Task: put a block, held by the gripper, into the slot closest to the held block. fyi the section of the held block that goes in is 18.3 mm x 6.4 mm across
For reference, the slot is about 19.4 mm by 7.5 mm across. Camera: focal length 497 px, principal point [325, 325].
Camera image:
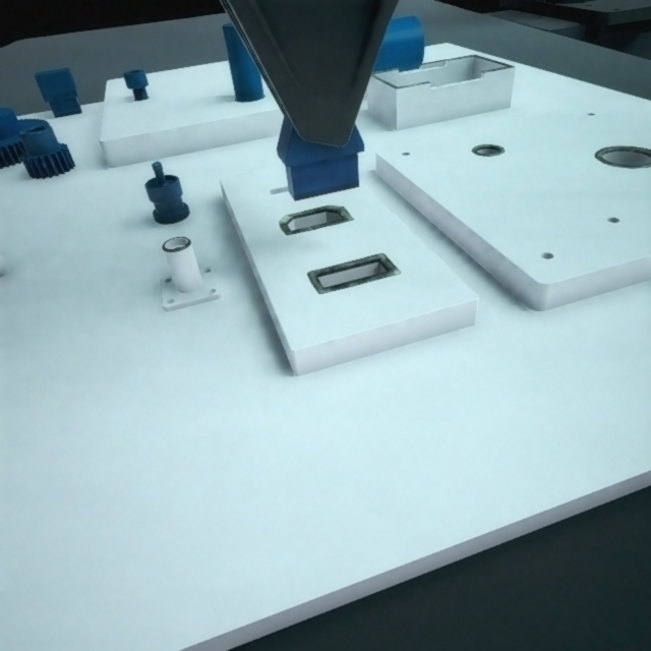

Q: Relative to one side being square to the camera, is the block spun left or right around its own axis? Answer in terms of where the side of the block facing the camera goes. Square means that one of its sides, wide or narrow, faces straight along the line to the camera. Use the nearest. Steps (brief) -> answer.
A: Across its bottom, its midline runs from [291, 196] to [355, 182]
Square to the camera, that would run from [290, 192] to [357, 186]
So it's rolled about 16° right
Final answer: Right
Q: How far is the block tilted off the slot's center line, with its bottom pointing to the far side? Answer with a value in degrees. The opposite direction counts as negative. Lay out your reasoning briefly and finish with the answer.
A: Bottom at [323, 189]
10 mm back along its center line: [320, 153]
If it were straight, that would be at [320, 153]
The difference has a component of 0.2 px to the near side
At about 1.35 px/mm, that's 0.2 / 1.35 = 0.1 mm
Its upper end leans asin(0.1 / 10) = 1° that way, so its bottom points to the far side
Final answer: +1
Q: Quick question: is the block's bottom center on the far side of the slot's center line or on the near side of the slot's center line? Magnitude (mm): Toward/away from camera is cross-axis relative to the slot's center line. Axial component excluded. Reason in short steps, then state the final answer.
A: Bottom at [323, 189], slot at [352, 272]
Gap along the axis ≈ 20.3 mm
Pushed straight in, it lands at [330, 254]
Its miss has a component of 20.4 px to the far side
Scale that way ≈ 1.82 px/mm
Offset = 20.4 / 1.82 = 11.2 mm
Final answer: Far side, 11.2 mm
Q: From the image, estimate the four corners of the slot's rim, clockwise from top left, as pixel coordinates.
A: [315, 274], [379, 258], [389, 270], [323, 288]
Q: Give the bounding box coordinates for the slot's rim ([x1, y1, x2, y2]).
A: [315, 258, 389, 288]
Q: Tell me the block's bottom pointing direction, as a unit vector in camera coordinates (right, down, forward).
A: [0.08, 0.77, 0.63]
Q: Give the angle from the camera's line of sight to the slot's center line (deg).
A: 57°
